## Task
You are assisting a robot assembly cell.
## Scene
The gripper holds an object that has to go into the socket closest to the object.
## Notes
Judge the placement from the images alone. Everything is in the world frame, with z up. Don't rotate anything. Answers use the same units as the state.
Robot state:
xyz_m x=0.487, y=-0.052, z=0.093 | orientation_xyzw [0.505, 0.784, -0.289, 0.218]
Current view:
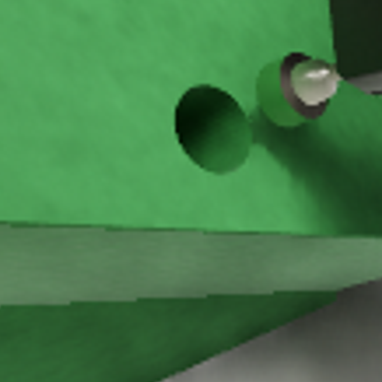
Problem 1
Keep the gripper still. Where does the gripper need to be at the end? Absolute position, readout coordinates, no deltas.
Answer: x=0.487, y=-0.052, z=0.093
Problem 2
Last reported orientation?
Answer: [0.505, 0.784, -0.289, 0.218]
